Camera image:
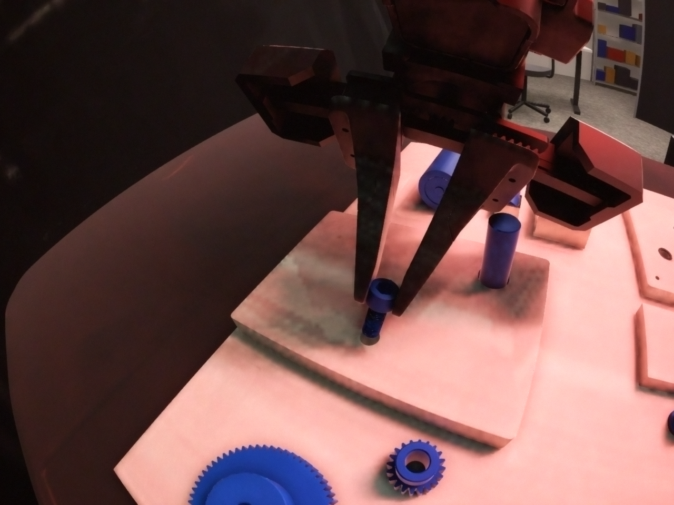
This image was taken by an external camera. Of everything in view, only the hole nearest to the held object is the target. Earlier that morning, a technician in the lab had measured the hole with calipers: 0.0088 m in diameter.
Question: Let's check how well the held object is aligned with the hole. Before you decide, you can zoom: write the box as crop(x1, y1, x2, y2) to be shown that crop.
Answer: crop(320, 270, 420, 370)
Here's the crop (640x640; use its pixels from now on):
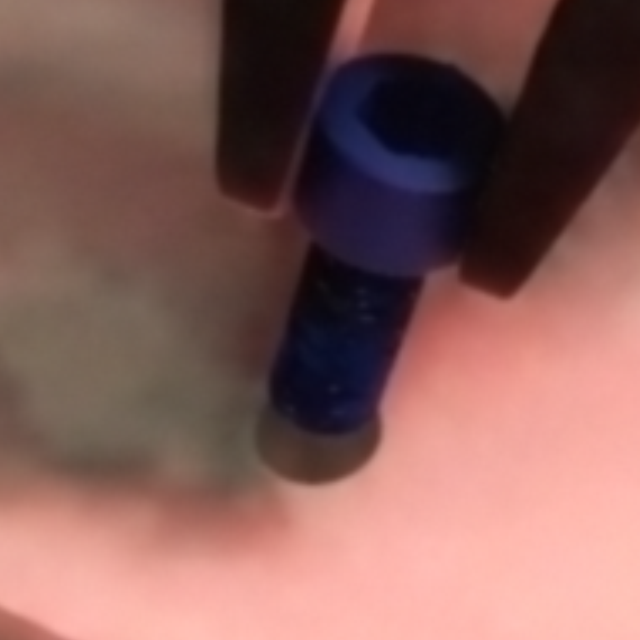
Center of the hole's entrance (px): (317, 430)
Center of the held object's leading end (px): (322, 395)
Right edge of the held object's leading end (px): (377, 396)
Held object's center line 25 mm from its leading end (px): (403, 150)
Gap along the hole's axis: 1.8 mm
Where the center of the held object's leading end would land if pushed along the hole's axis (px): (324, 409)
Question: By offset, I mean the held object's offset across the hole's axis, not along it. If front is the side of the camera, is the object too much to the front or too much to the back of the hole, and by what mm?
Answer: Too much to the back, 1.7 mm.
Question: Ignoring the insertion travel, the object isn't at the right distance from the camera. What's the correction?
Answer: Bring it closer to the camera.
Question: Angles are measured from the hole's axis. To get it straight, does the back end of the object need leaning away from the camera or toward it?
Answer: Toward the camera
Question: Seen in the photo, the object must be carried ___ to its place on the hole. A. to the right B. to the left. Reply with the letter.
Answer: B
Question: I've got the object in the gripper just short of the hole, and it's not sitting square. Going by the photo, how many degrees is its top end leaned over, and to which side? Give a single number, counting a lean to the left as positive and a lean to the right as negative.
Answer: -18°
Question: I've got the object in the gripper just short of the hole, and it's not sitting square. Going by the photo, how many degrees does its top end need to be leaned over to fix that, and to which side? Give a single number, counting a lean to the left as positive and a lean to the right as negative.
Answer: 18°
